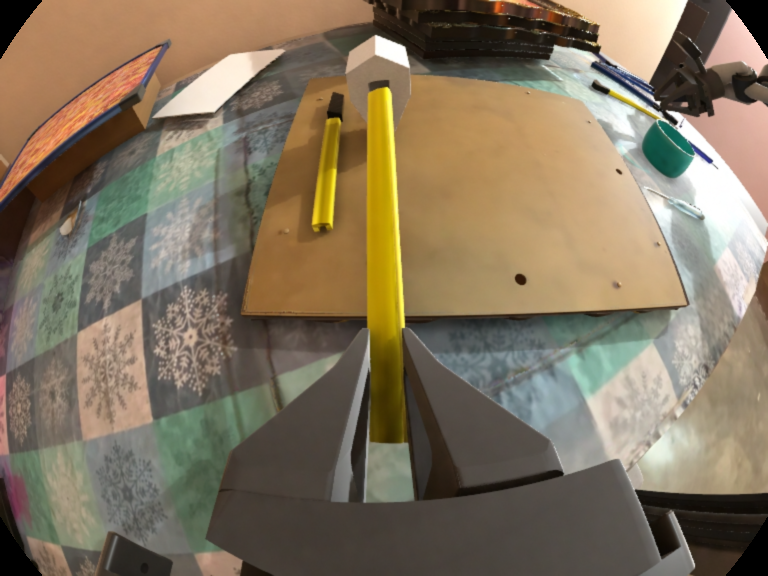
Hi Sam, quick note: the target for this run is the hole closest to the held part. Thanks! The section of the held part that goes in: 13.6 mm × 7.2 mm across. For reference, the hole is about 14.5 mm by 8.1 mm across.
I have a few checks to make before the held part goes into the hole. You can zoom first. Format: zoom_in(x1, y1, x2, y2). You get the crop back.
zoom_in(330, 50, 460, 180)
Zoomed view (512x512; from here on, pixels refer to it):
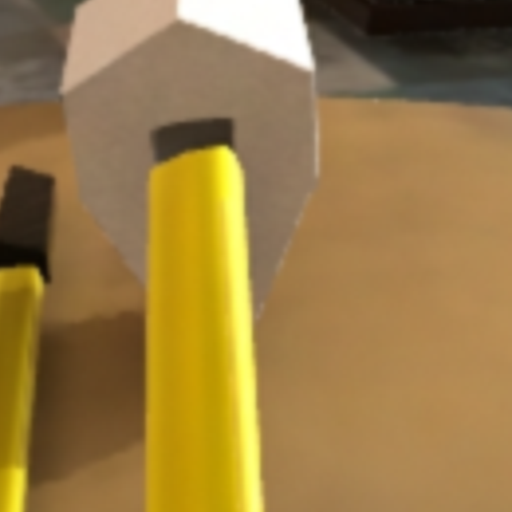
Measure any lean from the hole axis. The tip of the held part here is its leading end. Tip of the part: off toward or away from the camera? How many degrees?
Toward, 9°
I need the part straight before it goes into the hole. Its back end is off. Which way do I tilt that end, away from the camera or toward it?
Toward the camera.
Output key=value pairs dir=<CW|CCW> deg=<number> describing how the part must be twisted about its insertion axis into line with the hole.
dir=CW deg=17
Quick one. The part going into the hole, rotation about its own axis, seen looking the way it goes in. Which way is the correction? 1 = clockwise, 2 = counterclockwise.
1
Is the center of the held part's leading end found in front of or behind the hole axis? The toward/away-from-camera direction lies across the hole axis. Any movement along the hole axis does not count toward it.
In front
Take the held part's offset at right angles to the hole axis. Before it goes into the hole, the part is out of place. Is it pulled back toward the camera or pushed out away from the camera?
Pulled back
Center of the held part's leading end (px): (193, 169)
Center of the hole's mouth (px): (193, 140)
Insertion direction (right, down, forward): [-0.02, -0.90, 0.43]
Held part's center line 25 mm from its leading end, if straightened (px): (195, 252)
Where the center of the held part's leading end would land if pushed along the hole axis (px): (192, 98)
